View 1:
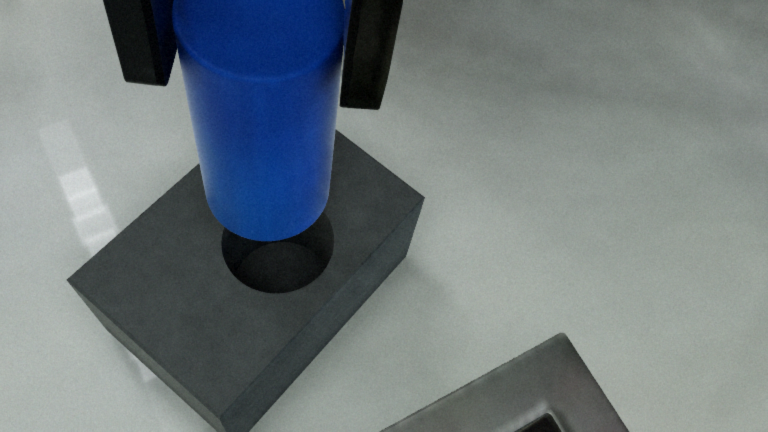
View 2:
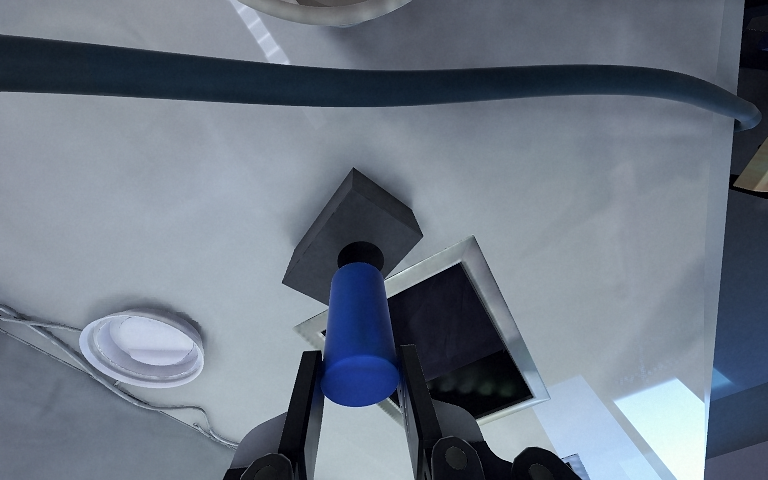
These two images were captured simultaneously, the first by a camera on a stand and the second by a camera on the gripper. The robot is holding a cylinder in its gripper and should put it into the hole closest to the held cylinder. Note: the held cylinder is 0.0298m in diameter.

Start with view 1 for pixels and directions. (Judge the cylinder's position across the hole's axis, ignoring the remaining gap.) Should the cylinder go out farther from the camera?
No
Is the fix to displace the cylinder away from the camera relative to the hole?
No
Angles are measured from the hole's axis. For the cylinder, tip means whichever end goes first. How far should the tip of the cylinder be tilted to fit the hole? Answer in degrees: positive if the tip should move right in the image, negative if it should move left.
+2°
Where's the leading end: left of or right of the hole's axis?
left
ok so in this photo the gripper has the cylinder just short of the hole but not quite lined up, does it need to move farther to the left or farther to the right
farther to the right
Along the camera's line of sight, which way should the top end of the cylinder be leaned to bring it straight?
Toward the camera
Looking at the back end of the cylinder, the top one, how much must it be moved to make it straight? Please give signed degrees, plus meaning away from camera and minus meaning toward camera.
-2°
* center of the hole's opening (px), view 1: [278, 240]
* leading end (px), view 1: [268, 187]
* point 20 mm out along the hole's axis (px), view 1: [275, 207]
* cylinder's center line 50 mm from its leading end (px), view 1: [263, 51]
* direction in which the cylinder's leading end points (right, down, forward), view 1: [-0.12, 0.46, 0.88]
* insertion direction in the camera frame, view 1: [-0.10, 0.43, 0.90]
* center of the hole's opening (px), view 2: [360, 261]
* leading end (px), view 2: [357, 284]
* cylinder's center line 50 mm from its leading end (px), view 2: [360, 358]
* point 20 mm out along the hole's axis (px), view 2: [361, 280]
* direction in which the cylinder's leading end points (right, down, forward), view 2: [-0.10, -0.46, 0.88]
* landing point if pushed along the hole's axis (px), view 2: [357, 258]
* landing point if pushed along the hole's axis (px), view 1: [272, 232]
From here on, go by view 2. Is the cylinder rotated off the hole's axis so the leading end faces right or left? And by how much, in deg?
left, 1 degree
